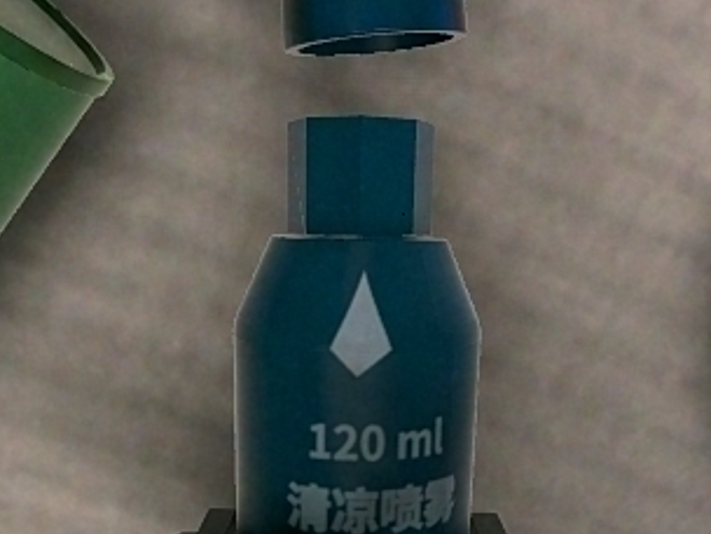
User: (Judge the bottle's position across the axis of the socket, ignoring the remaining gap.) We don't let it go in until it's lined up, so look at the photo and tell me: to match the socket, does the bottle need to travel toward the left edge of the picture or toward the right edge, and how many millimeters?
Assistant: Toward the right edge, 3 mm
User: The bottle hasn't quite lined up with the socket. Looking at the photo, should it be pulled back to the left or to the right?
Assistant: It should be pulled back to the right.
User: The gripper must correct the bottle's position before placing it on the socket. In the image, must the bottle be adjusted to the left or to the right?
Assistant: To the right
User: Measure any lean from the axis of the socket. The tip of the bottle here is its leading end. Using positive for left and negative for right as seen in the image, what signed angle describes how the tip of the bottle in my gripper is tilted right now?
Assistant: -6°
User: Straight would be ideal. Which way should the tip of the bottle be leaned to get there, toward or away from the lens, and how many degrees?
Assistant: Toward the lens, 5°
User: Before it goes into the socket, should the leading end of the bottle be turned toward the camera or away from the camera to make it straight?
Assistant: toward
